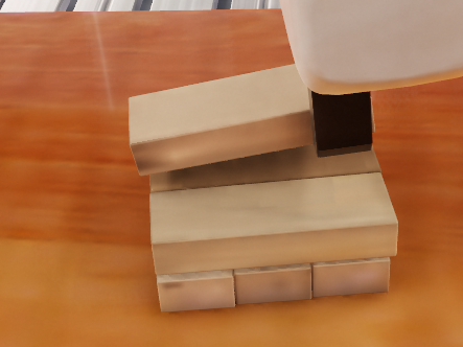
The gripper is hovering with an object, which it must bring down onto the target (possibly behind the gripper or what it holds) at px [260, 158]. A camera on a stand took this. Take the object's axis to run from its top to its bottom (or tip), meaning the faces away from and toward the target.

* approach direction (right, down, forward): [0.14, 0.82, 0.56]
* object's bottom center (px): (250, 131)
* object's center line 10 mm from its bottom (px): (245, 108)

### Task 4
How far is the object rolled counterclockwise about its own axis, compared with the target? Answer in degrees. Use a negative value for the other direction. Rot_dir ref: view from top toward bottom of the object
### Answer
0

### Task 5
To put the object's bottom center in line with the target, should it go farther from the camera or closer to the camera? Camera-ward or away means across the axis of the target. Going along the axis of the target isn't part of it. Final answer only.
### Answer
farther

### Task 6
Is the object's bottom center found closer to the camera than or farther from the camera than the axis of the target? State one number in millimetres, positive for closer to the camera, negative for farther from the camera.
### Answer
3.3
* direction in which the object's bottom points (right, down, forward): [0.27, 0.76, 0.59]

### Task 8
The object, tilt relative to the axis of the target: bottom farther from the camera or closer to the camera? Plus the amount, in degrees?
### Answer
farther, 4°

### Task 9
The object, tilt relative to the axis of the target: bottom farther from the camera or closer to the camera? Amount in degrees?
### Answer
farther, 4°
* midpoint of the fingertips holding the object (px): (331, 104)
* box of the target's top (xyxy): [147, 125, 383, 192]

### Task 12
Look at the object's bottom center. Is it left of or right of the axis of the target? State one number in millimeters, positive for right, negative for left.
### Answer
-2.5

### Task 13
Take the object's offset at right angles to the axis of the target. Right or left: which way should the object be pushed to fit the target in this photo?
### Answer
It should be pushed to the right.
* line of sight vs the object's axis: 49°
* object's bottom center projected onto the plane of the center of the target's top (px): (252, 164)

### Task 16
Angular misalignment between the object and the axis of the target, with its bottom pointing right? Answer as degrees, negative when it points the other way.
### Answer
7

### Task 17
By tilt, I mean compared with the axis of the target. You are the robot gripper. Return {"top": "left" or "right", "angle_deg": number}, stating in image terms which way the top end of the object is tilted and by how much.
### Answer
{"top": "left", "angle_deg": 7}
